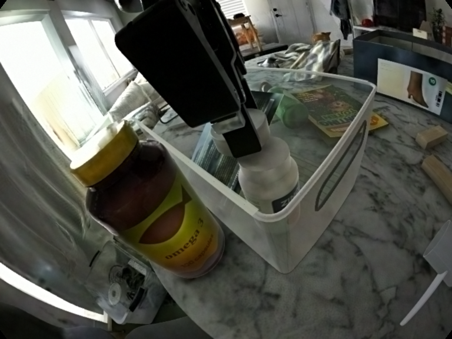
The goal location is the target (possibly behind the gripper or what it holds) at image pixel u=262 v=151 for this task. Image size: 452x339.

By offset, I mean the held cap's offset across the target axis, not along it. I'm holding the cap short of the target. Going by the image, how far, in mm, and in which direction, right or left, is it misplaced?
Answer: 12 mm, left

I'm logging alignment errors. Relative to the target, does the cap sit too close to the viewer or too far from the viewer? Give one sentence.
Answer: It sits too far from the viewer.

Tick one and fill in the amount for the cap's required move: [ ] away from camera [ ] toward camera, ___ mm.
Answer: Toward camera, 20 mm

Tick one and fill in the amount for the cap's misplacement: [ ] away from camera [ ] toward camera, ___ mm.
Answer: Away from camera, 20 mm
